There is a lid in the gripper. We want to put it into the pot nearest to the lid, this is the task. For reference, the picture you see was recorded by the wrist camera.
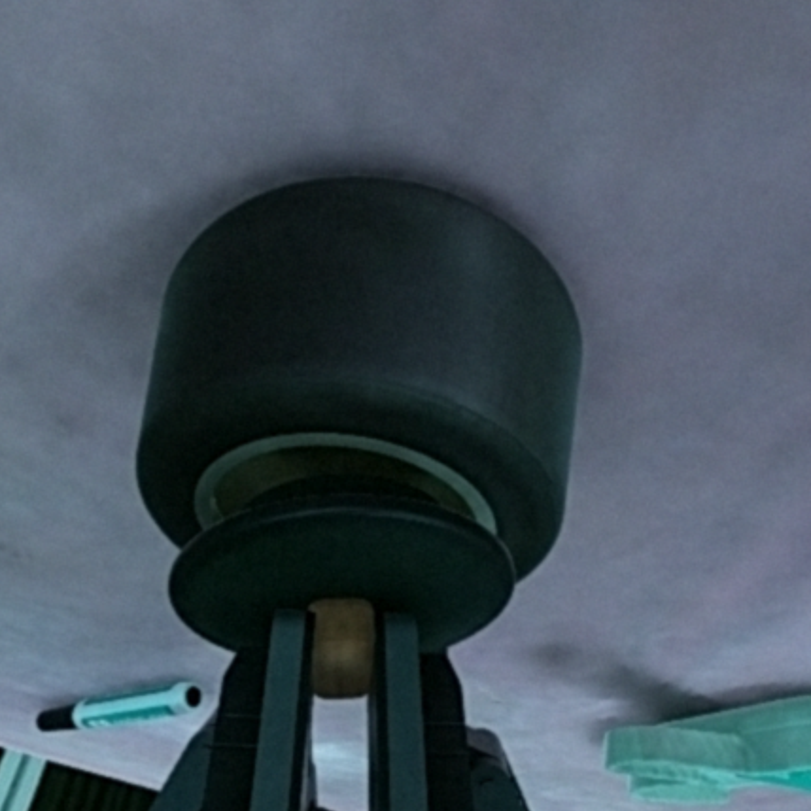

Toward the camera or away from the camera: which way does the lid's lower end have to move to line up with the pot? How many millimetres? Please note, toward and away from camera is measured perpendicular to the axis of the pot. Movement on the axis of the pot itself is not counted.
6.1 mm away
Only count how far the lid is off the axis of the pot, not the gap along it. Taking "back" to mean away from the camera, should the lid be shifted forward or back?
back
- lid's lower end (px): (340, 538)
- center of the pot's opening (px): (342, 530)
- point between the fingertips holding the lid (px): (342, 674)
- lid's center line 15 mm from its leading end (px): (343, 612)
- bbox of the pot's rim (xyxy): [210, 446, 479, 593]
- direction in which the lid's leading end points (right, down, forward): [-0.03, -0.77, 0.64]
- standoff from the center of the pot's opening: 5.5 mm
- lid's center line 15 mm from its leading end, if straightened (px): (330, 612)
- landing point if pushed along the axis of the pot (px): (344, 513)
